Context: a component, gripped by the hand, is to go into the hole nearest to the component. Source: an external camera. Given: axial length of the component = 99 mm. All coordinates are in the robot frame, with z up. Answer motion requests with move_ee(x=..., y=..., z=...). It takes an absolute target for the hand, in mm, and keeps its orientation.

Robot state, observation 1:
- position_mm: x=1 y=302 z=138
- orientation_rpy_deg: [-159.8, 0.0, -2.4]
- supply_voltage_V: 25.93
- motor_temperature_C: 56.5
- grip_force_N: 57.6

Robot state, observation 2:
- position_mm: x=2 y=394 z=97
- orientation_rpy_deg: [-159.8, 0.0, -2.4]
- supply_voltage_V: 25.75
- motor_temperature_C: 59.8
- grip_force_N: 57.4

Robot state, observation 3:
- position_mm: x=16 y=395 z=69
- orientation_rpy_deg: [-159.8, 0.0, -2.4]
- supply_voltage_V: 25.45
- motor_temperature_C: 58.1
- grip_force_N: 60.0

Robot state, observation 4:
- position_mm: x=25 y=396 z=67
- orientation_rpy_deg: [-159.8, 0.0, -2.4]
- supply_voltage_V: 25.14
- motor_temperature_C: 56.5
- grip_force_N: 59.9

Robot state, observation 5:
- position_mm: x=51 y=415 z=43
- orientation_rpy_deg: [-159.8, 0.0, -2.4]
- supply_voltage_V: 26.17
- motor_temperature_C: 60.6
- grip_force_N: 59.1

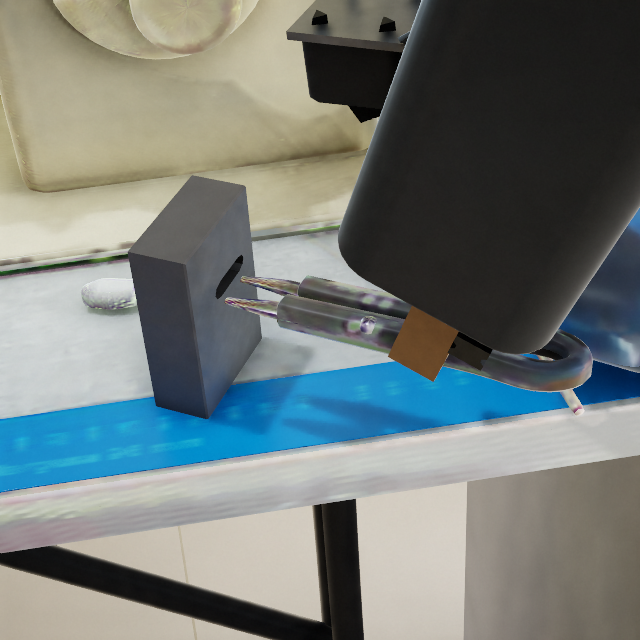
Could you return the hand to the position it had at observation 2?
move_ee(x=2, y=394, z=97)
